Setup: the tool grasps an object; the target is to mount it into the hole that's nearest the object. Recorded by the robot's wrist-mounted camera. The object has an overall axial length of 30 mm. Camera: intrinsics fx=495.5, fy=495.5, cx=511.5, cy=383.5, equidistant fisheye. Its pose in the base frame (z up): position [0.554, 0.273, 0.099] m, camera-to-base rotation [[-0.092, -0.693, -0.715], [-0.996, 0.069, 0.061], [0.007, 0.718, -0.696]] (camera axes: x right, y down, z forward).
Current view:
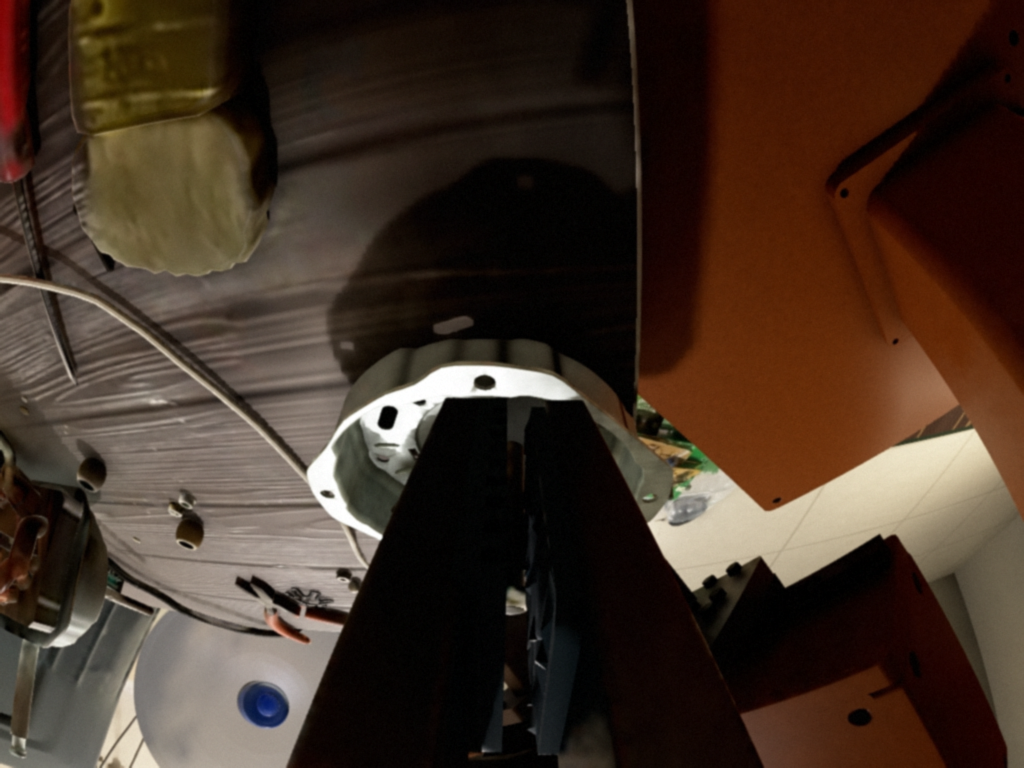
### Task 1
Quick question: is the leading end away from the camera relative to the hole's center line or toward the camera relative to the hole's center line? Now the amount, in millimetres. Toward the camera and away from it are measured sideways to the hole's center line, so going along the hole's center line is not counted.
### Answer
toward, 2.0 mm
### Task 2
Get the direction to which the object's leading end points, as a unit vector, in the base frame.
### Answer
[0.00, -0.01, -1.00]
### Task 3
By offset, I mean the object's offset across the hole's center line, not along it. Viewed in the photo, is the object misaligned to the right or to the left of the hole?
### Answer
Right
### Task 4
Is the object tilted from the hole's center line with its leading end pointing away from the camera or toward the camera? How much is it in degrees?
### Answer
0°
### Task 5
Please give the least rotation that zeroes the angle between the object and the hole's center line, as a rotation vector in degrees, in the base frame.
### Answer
[1, 0, 0]
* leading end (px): (511, 445)
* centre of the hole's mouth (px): (484, 382)
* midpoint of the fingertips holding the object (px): (512, 472)
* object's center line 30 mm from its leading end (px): (510, 609)
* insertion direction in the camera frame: [-0.01, -0.72, 0.70]
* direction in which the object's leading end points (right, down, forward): [0.01, -0.72, 0.69]
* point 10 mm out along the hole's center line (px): (483, 420)
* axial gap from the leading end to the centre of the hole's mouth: 17.4 mm
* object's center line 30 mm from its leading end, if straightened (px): (513, 608)
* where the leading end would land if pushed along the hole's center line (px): (511, 376)
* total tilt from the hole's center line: 1°
